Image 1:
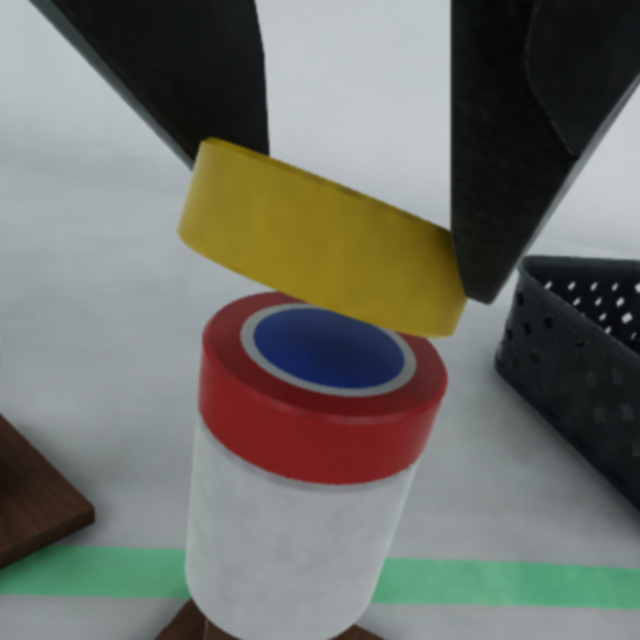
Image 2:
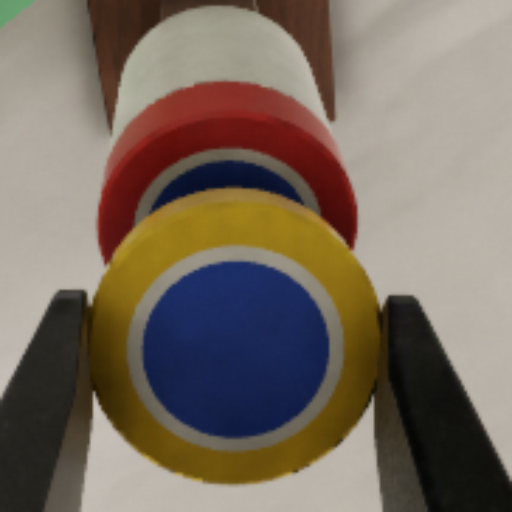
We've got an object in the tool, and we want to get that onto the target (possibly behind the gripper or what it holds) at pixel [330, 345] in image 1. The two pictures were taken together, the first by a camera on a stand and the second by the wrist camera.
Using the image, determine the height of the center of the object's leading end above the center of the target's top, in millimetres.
12.8 mm
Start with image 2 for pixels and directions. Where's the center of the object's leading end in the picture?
(232, 323)
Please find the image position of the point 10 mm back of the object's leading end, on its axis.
(235, 345)
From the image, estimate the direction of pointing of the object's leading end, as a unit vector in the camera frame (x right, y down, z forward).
[-0.04, -0.21, 0.98]
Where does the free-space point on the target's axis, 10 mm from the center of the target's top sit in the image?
(231, 269)
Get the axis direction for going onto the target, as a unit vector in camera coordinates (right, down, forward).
[-0.06, -0.52, 0.85]
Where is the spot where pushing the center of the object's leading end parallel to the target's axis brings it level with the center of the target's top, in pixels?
(229, 275)
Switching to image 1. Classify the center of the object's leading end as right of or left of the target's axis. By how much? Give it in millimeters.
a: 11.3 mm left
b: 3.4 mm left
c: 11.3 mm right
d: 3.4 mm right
b
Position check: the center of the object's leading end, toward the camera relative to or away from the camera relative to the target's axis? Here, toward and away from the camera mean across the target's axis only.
Toward
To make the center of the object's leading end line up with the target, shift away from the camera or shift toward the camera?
Away
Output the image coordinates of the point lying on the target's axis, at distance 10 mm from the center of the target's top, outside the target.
(342, 289)
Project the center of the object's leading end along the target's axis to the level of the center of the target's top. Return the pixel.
(305, 362)
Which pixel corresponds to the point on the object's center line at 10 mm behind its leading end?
(343, 217)
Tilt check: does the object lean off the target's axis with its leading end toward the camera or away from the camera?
Toward
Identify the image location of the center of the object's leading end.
(319, 286)
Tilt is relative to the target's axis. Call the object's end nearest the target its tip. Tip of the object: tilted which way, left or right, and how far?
8° to the left
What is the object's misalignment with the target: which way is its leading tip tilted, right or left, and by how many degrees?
Left, 8 degrees
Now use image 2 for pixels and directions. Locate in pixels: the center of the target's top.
(228, 233)
